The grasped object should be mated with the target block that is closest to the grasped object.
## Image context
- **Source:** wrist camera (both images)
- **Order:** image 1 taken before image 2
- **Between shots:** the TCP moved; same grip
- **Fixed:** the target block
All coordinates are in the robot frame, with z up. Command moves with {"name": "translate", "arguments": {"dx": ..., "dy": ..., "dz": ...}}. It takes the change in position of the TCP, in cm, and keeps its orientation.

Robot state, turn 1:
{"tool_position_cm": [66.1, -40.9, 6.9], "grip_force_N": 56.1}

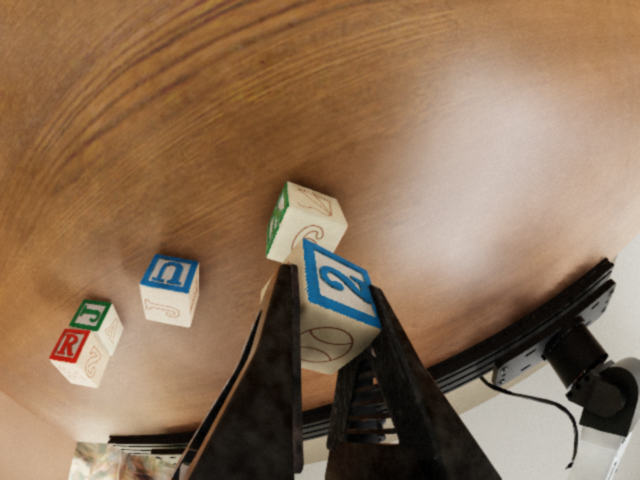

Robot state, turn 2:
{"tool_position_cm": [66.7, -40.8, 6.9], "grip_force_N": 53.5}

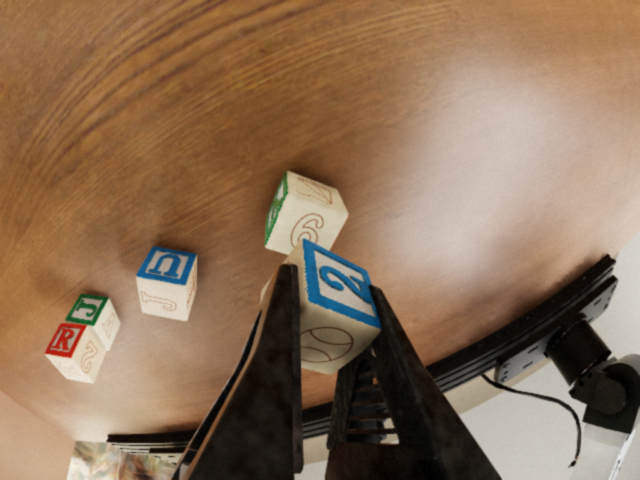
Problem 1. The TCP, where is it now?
[66.7, -40.8, 6.9]
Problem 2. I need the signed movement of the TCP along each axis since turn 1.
[0.6, 0.1, 0.0]
